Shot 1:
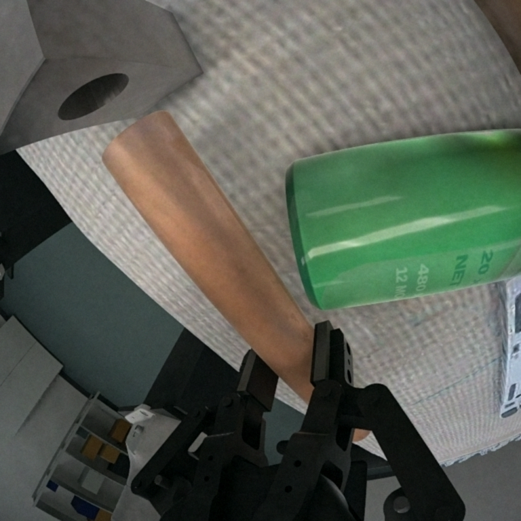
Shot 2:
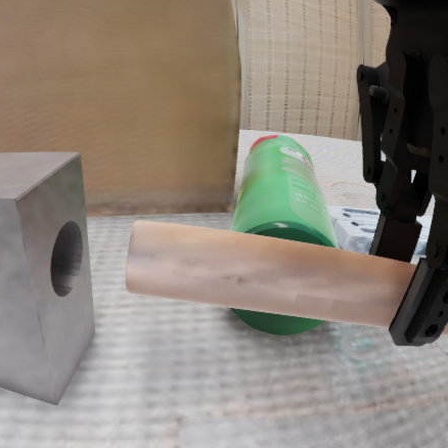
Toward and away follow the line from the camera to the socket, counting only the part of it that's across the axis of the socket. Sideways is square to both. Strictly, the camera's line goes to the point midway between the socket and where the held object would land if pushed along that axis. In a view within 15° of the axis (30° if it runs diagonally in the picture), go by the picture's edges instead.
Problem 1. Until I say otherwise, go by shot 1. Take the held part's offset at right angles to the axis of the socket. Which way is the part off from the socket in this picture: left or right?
right
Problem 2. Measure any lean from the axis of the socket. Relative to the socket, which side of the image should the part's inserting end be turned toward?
Right
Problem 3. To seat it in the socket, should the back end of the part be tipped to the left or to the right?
left
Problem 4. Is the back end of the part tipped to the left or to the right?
right
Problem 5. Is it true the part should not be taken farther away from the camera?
No
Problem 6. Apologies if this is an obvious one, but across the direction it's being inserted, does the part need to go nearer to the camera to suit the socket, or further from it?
further
